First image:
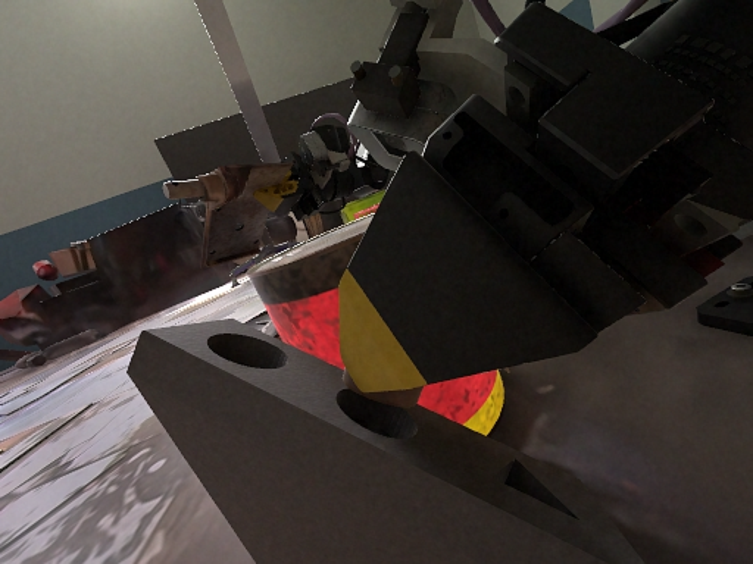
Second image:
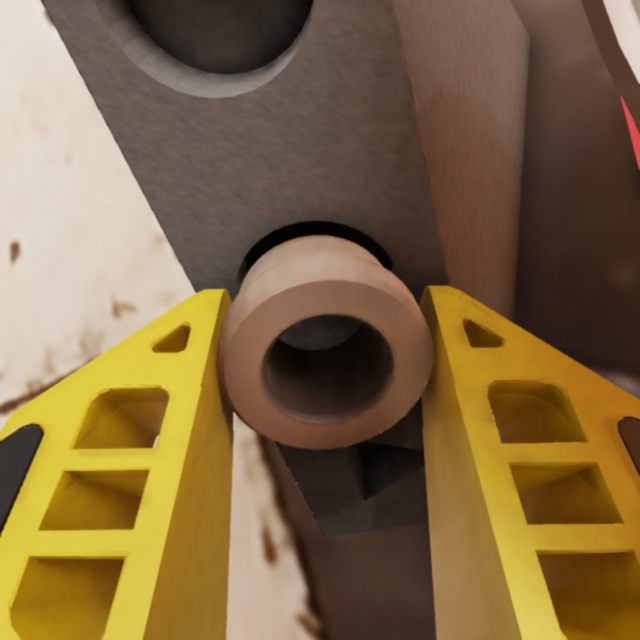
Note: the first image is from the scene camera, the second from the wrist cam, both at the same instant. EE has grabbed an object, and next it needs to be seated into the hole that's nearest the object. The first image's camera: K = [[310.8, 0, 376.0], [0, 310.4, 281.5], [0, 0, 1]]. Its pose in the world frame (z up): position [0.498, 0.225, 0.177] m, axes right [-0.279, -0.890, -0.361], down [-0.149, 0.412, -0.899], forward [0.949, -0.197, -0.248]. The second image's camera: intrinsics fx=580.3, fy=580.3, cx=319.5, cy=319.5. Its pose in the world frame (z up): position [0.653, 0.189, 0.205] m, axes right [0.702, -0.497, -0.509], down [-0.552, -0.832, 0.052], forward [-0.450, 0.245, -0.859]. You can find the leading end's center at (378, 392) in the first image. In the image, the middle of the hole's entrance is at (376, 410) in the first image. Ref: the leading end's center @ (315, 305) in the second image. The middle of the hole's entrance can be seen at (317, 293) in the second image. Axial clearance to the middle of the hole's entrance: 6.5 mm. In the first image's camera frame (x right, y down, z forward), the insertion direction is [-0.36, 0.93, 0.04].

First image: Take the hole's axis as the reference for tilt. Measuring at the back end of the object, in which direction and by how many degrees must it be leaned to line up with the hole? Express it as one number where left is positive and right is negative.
-5°
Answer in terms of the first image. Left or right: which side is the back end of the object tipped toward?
Left
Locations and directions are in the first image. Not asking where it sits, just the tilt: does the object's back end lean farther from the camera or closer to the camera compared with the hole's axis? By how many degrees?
Farther, 9 degrees
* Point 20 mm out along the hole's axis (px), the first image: (395, 362)
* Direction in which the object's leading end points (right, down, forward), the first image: [-0.30, 0.95, -0.12]
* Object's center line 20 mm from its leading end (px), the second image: (326, 364)
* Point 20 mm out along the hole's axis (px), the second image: (315, 359)
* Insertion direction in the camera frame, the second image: [0.02, -0.62, 0.79]
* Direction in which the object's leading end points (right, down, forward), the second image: [-0.10, -0.50, 0.86]
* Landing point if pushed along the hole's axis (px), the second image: (316, 285)
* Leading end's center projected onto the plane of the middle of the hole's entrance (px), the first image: (372, 408)
